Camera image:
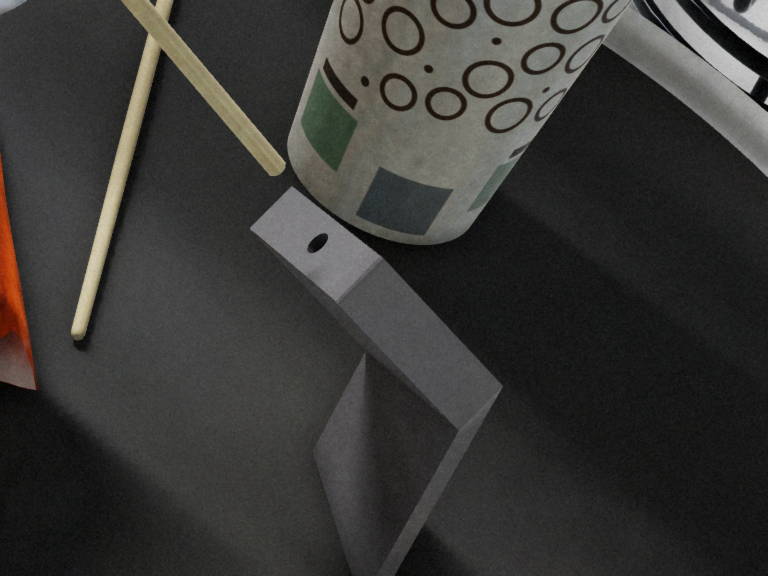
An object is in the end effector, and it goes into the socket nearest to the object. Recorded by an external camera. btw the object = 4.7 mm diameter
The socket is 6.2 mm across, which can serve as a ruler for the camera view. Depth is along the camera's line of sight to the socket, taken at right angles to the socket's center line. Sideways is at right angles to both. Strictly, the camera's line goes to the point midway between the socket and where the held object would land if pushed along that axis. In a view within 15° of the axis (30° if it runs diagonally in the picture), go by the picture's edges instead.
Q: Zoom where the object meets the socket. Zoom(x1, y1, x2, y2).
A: zoom(200, 90, 430, 320)
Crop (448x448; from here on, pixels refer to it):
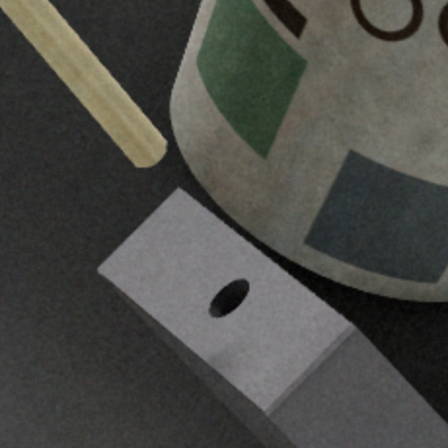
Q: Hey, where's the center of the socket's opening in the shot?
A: [229, 298]
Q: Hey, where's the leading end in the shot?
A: [153, 155]
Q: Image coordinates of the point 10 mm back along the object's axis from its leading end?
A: [105, 99]
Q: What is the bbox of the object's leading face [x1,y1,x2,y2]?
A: [136, 141, 169, 170]
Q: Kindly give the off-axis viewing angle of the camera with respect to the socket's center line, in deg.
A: 62
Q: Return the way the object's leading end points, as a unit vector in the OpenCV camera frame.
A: [0.55, 0.65, 0.53]
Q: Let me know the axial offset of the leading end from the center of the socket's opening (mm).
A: 21.1
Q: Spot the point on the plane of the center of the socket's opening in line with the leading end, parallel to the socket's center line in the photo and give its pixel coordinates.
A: [260, 269]
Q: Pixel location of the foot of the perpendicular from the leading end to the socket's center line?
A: [121, 185]
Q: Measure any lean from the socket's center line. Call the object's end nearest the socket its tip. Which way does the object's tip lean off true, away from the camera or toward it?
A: Away
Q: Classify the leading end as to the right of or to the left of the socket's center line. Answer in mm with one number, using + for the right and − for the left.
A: +5.1
